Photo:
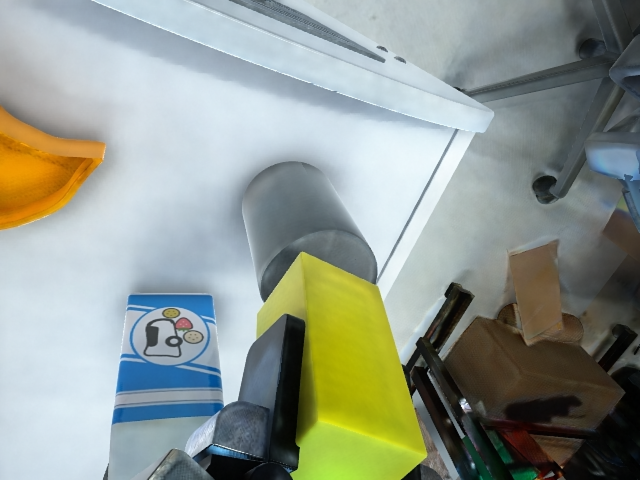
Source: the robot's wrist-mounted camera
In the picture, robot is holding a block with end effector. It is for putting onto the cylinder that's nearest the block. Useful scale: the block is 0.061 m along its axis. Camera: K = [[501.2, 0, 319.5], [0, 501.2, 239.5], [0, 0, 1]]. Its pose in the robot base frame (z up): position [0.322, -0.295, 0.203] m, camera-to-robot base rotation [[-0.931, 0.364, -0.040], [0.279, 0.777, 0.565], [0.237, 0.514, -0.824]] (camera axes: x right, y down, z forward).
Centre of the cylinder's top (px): (320, 281)
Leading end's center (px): (317, 299)
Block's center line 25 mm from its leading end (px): (324, 356)
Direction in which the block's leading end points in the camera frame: [-0.09, -0.55, 0.83]
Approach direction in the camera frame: [-0.24, -0.51, 0.82]
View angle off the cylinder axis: 39°
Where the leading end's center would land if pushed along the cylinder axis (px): (306, 271)
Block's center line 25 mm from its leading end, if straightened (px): (337, 353)

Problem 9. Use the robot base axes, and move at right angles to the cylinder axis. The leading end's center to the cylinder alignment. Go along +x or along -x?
-x

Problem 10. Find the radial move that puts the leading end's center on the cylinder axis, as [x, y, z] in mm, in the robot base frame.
[-3.3, 6.7, 0.0]

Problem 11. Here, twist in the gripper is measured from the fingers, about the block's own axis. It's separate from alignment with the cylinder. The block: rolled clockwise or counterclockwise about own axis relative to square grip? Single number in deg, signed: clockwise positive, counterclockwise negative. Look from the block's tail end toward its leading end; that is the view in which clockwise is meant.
-2

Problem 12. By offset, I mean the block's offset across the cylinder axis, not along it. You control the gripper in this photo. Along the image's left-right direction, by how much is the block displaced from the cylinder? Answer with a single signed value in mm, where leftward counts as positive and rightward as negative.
+3.3 mm

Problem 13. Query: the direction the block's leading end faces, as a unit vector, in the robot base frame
[-0.15, 0.02, -0.99]

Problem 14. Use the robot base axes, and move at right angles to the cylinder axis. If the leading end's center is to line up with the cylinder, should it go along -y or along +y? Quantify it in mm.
6.7 mm +y

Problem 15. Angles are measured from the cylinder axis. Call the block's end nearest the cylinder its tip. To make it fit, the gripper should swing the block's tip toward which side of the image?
Left

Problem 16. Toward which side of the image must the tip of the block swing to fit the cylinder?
Left

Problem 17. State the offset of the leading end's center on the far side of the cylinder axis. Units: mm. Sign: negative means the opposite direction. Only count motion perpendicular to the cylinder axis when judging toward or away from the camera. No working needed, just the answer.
-6.7

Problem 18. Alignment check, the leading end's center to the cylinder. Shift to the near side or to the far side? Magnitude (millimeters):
6.7 mm to the far side
